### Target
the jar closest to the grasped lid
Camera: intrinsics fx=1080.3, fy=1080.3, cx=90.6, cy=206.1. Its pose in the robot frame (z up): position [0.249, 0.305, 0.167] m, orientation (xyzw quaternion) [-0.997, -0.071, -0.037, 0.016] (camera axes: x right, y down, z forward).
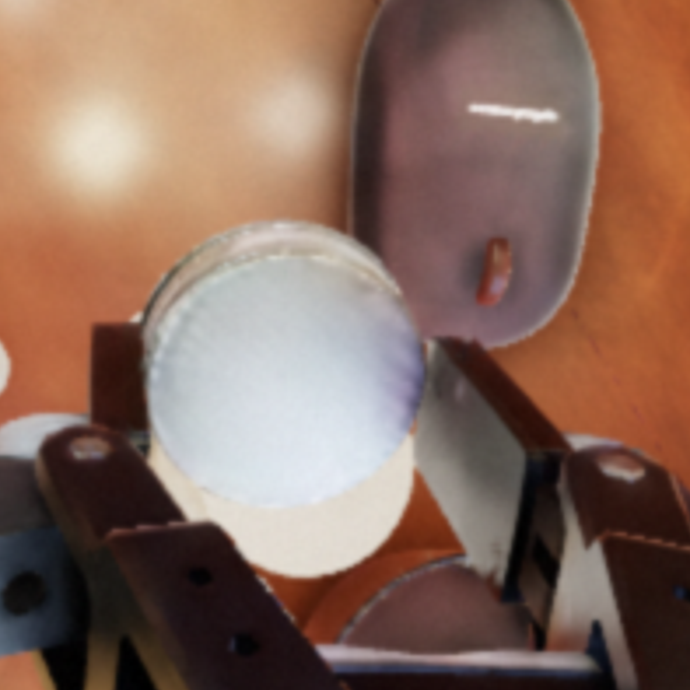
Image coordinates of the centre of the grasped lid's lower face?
(271, 352)

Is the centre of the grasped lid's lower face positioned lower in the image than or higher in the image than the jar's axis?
higher

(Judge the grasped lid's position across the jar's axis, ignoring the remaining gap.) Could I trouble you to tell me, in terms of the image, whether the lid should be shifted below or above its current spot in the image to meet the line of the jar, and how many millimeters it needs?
Below, 20.5 mm

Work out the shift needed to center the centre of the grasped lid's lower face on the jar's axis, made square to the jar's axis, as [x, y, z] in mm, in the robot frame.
[12.1, -19.0, 0.0]

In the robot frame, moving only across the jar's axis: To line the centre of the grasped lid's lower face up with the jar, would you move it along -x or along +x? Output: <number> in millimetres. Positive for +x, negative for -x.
+12.1

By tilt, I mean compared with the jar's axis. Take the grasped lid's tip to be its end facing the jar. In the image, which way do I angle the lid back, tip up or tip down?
Tip down

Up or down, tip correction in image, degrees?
Down 19.3°

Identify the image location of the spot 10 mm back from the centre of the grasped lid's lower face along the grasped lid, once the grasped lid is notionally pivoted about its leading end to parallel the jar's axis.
(288, 359)

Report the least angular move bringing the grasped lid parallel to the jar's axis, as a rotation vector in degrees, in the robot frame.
[-20, 1, 0]

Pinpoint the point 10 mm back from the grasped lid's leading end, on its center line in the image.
(283, 381)

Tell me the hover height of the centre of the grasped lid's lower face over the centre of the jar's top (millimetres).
13.6

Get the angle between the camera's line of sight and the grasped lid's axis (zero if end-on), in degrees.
27.4

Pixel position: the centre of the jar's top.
(306, 463)

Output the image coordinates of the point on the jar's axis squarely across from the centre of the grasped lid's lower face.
(330, 482)

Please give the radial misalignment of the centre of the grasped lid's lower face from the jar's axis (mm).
22.5
